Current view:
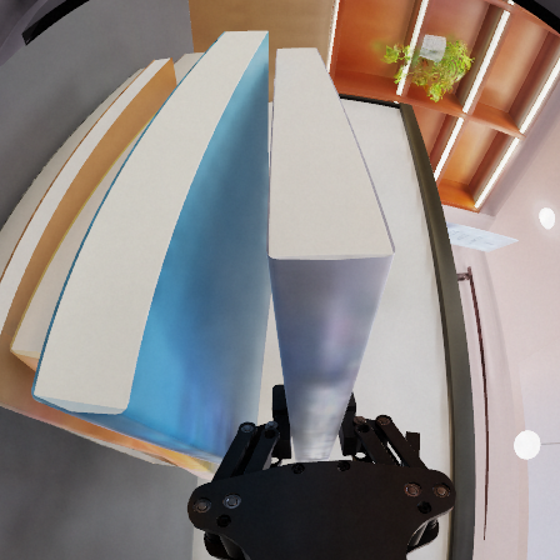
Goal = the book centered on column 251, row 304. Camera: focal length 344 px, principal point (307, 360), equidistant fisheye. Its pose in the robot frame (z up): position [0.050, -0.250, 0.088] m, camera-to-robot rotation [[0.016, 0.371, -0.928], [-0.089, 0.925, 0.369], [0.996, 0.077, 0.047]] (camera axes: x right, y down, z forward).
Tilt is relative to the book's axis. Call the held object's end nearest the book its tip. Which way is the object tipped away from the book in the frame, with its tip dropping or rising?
dropping
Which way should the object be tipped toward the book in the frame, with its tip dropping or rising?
rising
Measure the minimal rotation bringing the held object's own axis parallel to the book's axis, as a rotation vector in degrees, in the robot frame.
[-7, 2, 0]
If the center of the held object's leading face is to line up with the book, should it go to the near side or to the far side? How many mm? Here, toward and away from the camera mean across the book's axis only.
Hard to tell from this view: probably between 29.0 mm to the near side and 7.0 mm to the near side. A closer look or another angle would help.
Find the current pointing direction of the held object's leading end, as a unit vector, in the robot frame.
[0.03, 0.12, -0.99]
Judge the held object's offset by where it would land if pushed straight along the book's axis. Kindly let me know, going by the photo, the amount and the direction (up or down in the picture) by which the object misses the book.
Up, 9.1 mm
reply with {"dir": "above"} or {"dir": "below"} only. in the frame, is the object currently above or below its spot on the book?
{"dir": "above"}
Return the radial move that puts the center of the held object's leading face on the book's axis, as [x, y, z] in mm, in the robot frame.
[12.9, 6.6, 0.0]
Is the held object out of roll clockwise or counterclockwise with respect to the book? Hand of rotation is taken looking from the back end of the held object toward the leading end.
clockwise
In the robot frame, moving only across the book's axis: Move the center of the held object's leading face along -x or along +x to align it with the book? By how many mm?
Hard to tell from this view: somewhere between 9.0 mm +x and 21.0 mm +x. A closer look or another angle would help.
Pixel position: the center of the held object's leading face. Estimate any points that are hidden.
(286, 290)
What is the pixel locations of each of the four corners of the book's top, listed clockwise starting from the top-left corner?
(269, 28), (271, 287), (253, 470), (125, 416)
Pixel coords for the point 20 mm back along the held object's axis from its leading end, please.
(321, 288)
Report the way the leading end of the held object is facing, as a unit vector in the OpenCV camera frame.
[-1.00, 0.05, -0.03]
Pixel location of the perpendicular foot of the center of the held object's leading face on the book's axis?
(284, 306)
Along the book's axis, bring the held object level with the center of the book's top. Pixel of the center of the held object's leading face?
(255, 287)
